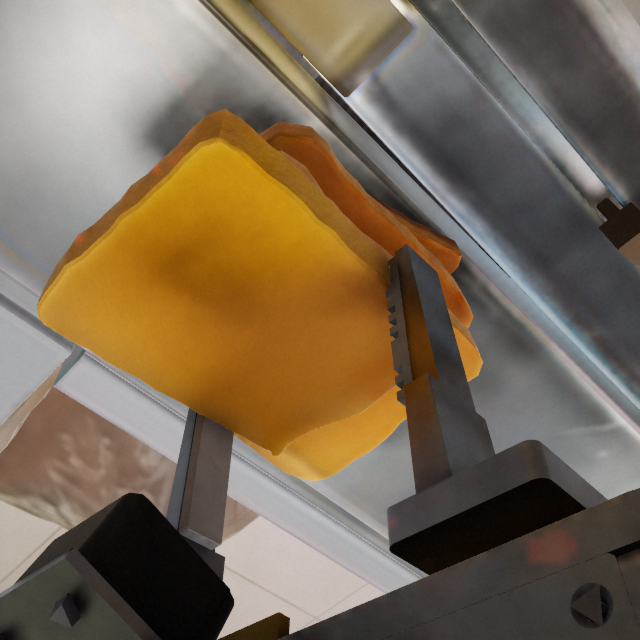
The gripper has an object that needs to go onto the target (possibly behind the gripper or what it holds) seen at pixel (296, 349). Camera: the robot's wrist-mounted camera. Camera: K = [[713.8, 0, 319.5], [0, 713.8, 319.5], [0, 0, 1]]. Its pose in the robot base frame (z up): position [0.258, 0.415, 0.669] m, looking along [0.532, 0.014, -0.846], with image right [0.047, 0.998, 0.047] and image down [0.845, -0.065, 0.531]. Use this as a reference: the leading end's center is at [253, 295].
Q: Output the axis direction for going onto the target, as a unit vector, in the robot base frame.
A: [0.00, 0.00, -1.00]

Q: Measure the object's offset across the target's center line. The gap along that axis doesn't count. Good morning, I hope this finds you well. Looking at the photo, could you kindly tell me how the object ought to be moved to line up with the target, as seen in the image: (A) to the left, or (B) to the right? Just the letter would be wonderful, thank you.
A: B

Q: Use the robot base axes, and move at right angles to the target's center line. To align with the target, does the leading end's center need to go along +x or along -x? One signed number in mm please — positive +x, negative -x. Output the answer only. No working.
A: 28

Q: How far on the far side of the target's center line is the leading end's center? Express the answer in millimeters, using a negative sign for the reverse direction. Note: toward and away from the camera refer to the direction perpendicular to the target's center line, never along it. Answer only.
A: -27

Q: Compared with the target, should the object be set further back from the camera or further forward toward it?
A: Further back

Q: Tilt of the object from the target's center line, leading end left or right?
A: Right

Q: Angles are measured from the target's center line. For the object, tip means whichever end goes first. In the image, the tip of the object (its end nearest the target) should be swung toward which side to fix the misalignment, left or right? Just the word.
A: left

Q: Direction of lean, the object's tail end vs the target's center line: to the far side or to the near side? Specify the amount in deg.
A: Far side, 11°

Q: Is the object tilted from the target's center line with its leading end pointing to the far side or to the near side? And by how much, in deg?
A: Near side, 11°

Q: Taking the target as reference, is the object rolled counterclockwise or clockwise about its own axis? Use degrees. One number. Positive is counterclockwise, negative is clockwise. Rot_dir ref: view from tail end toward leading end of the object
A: 0

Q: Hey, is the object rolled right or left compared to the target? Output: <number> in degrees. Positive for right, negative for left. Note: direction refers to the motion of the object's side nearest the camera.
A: 0

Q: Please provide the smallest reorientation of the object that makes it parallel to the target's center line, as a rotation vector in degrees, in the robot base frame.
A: [-3, -11, 0]

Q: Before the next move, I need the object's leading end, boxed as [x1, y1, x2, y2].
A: [34, 94, 458, 428]

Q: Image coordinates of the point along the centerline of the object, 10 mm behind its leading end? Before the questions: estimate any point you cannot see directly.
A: [251, 322]

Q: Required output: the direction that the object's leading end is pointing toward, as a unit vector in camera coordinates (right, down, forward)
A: [-0.01, -0.68, 0.73]

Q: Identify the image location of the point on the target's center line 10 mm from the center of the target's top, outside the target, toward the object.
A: [297, 369]

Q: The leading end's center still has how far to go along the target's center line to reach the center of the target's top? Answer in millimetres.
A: 16 mm

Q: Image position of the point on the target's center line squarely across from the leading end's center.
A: [297, 382]

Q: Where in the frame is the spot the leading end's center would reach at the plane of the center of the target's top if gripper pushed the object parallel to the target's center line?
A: [255, 265]

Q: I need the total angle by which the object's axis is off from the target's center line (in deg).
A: 11°
